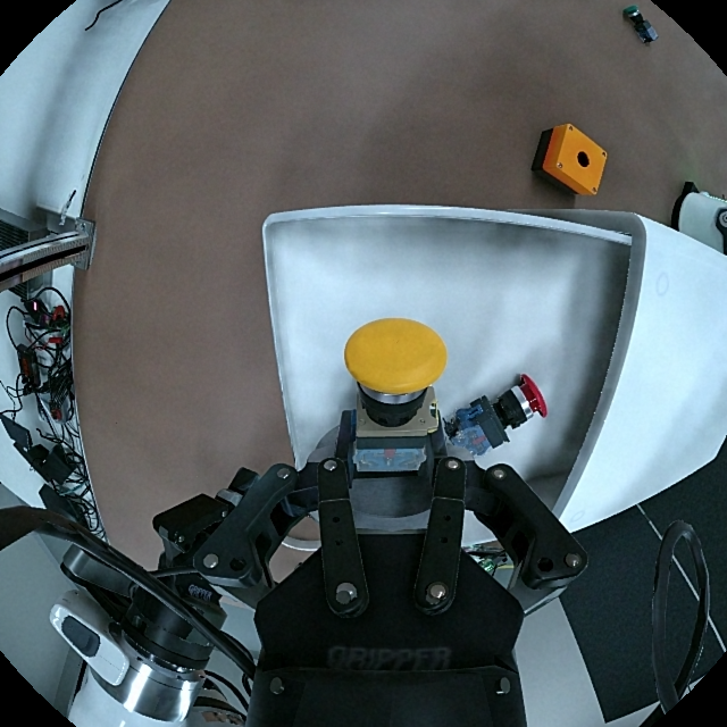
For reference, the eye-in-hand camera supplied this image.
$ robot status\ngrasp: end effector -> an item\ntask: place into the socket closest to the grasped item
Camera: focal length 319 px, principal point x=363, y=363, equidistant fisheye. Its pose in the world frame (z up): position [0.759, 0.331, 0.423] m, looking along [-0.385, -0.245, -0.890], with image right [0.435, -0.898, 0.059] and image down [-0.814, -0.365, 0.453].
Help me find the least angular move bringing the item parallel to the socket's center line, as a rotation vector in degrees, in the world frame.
[-8, 16, -3]
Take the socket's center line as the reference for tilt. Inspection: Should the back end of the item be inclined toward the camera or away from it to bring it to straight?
The back end should be inclined 18° away from the camera.
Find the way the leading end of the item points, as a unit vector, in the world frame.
[-0.84, -0.45, -0.31]
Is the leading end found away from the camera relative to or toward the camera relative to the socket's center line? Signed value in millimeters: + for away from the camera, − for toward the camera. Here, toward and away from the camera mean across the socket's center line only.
0
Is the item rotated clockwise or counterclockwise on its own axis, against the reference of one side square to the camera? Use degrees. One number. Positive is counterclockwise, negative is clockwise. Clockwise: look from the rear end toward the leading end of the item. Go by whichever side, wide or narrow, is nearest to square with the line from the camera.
+6
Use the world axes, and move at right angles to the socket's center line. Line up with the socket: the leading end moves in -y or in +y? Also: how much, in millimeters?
0 mm
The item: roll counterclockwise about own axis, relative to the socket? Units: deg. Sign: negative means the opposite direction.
-4
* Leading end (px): x=386, y=450
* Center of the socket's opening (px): x=387, y=457
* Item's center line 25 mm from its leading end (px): x=389, y=425
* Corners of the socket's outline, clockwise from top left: x=350, y=440, x=416, y=437, x=427, y=474, x=352, y=479
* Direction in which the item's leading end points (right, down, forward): [0.02, 0.71, 0.71]
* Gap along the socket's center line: 5 mm
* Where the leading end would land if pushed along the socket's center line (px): x=386, y=456
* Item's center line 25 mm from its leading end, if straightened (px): x=389, y=414
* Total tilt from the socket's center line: 18°
